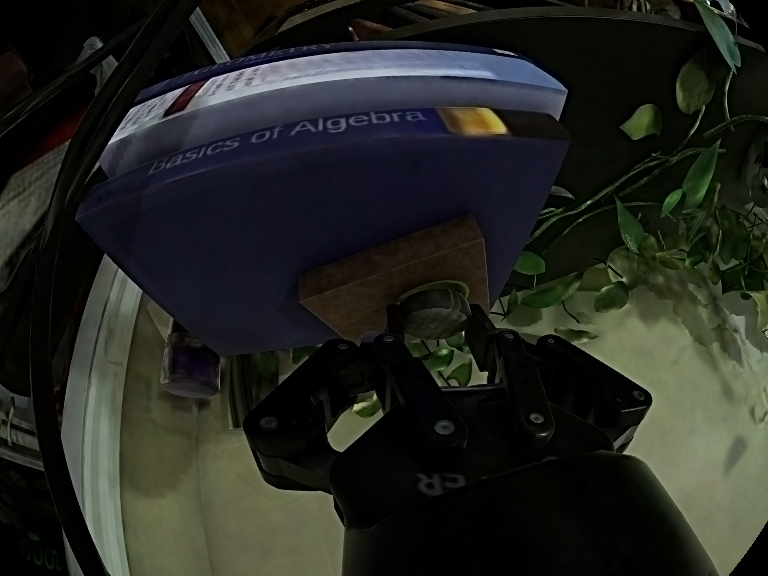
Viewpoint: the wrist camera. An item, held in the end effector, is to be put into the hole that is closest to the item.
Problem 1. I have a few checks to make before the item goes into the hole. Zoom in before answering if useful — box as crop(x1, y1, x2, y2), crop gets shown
crop(370, 240, 500, 370)
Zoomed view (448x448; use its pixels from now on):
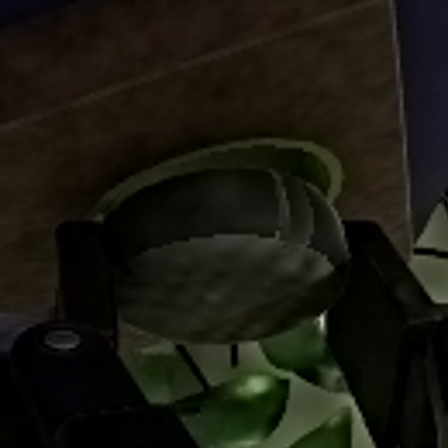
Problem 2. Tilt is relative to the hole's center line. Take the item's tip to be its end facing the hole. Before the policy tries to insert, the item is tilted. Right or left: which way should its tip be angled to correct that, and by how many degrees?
Left, 8 degrees
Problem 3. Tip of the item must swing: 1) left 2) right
1
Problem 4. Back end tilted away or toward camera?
toward
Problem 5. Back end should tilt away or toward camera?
away
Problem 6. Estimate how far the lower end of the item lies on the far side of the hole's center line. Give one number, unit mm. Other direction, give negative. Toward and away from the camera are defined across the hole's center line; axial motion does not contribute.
-4.4
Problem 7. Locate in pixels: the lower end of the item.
(214, 221)
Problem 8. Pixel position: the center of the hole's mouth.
(212, 212)
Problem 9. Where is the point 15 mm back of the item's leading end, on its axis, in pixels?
(223, 300)
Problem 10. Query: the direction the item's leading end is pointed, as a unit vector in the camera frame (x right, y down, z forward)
[0.00, -0.79, 0.62]
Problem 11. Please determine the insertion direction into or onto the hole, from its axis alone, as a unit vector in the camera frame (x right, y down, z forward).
[-0.17, -0.82, 0.54]
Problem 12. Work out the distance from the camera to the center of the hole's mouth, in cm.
18.0 cm
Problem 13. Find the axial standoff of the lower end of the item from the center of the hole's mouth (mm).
4.0 mm
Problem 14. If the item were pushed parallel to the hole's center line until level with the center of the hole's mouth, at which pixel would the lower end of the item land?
(208, 200)
